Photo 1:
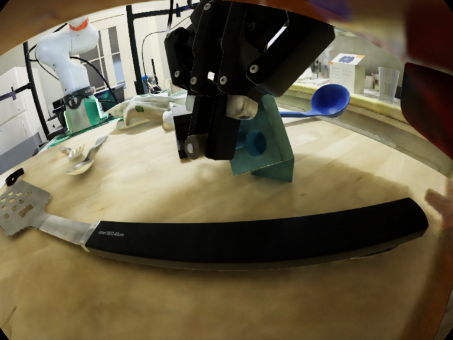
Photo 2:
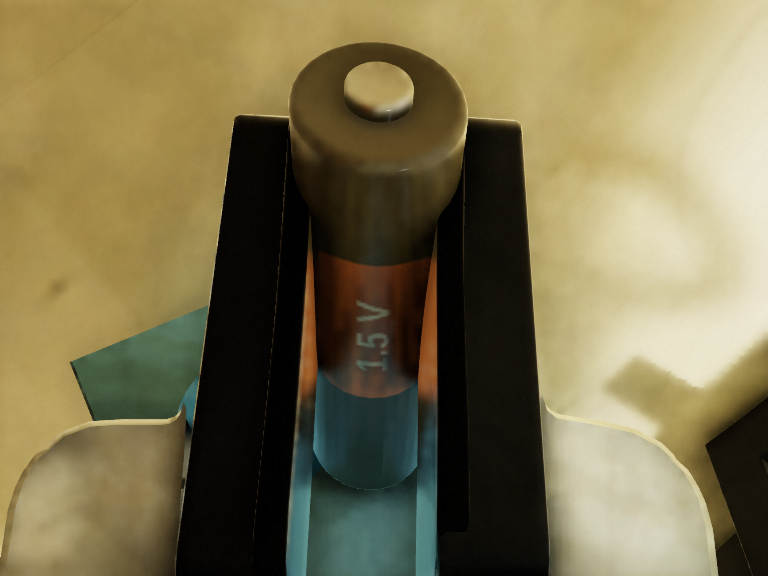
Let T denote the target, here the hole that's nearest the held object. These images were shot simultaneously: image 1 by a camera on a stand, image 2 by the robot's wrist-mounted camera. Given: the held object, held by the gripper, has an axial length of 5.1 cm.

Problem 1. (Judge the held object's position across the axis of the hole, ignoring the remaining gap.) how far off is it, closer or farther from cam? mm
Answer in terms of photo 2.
closer, 2.9 mm
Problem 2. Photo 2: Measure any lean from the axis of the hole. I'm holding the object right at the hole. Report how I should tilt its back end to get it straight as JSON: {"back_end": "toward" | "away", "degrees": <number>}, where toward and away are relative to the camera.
{"back_end": "toward", "degrees": 4}
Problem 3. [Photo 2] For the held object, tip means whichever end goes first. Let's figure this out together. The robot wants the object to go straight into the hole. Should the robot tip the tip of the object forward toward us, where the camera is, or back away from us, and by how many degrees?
Back away from us, 4 degrees.
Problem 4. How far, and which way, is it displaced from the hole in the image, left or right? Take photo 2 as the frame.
13.1 mm right
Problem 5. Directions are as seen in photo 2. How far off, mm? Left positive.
-13.1 mm
